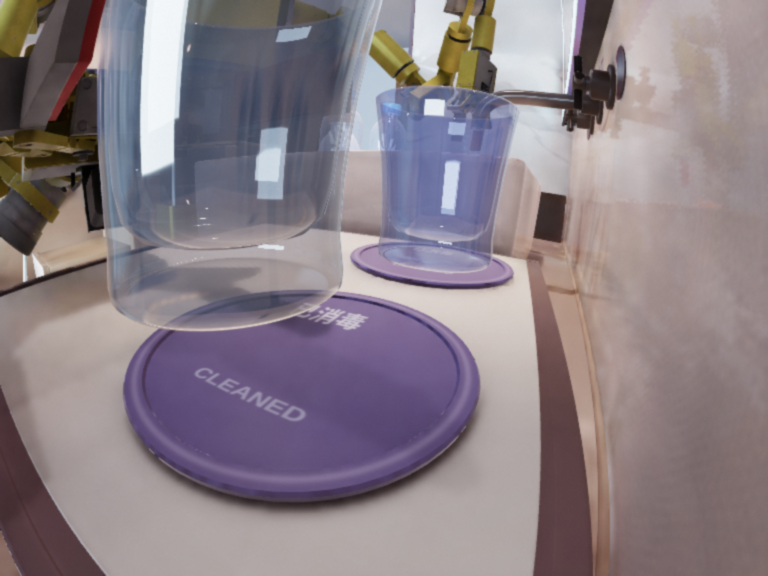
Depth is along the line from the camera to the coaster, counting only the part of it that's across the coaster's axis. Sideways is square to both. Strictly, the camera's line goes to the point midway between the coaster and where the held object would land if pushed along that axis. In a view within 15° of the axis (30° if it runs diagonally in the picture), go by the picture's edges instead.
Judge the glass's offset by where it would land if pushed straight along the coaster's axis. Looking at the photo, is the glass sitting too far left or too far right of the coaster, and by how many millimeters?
Too far left, 18 mm
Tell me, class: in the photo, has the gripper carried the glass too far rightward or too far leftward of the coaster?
It has carried it too far leftward.
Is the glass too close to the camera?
No.
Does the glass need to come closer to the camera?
Yes.
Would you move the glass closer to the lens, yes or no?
Yes
